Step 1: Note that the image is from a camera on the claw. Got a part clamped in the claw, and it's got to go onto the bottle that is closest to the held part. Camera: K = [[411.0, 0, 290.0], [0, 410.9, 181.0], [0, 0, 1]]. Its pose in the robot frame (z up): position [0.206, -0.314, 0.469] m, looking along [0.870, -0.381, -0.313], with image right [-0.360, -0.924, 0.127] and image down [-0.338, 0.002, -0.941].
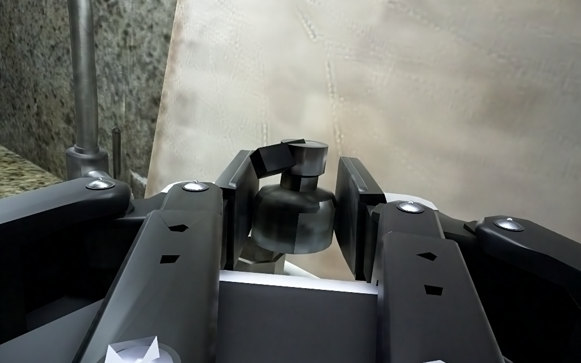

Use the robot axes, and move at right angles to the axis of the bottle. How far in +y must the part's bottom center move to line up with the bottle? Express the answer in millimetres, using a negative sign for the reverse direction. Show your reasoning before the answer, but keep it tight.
Move right ≈ -11.1 mm, along [-0.38, -0.93, 0.00]
Move away from the camera ≈ -0.1 mm, along [0.93, -0.38, 0.00]
y: -11.1 × -0.93 + -0.1 × -0.38 = 10.4 mm
=> 10.4
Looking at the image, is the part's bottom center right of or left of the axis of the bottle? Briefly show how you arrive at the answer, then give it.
Bottom at (291, 239), bottle at (254, 247)
Gap along the axis ≈ 4.5 mm
Pushed straight on, it lands at (289, 252)
Its miss has a component of 35.4 px right
Scale that way ≈ 3.19 px/mm
Offset = 35.4 / 3.19 = 11.1 mm
=> right
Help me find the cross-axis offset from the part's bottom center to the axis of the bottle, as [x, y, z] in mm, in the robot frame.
[4.1, 10.3, 0.0]
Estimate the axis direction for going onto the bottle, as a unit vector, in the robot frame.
[0.00, 0.00, -1.00]
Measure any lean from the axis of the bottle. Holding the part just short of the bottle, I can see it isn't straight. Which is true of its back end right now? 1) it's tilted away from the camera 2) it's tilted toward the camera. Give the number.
1
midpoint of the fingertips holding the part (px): (296, 190)
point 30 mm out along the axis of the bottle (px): (264, 155)
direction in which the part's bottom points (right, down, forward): [-0.13, 0.96, 0.24]
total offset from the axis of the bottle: 11.1 mm
